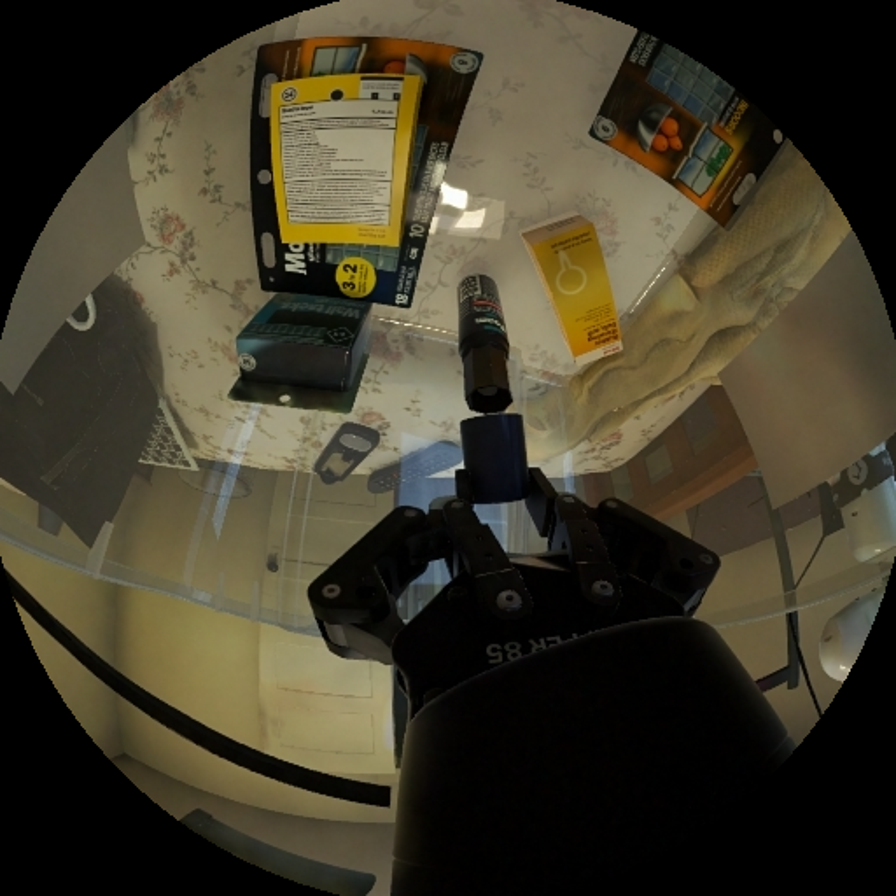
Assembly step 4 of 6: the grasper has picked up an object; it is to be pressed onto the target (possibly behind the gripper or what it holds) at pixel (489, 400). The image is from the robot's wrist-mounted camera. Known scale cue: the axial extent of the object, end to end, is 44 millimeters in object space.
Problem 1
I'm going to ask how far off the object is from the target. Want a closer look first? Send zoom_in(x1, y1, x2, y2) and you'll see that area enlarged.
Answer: zoom_in(330, 310, 550, 530)
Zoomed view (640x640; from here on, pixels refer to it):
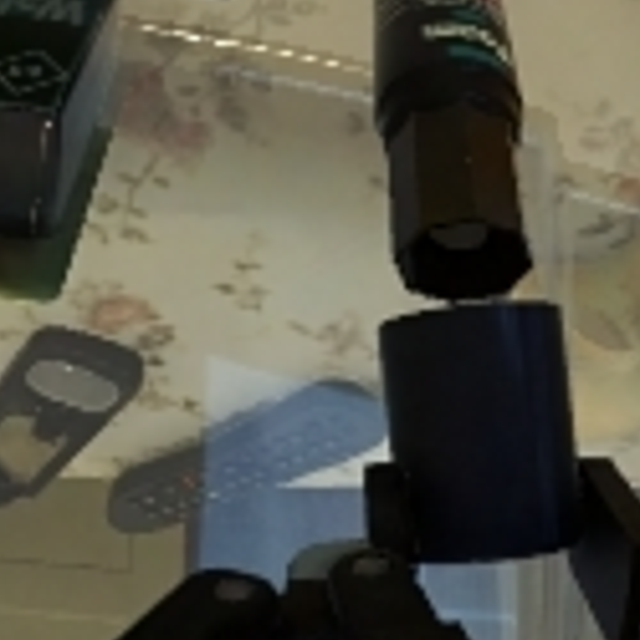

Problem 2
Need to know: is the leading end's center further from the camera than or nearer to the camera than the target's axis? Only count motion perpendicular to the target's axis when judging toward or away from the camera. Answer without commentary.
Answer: nearer

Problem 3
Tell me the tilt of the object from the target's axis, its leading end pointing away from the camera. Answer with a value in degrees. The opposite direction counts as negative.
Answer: -26

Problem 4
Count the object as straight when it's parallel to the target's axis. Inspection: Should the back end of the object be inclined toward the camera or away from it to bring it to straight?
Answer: The back end should be inclined 26° toward the camera.
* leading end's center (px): (468, 318)
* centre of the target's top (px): (463, 263)
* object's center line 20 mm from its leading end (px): (480, 424)
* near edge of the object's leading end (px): (468, 303)
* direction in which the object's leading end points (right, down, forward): [-0.10, -0.99, 0.07]
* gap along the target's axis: 17.7 mm
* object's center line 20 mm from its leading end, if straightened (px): (476, 412)
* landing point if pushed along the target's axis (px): (461, 245)
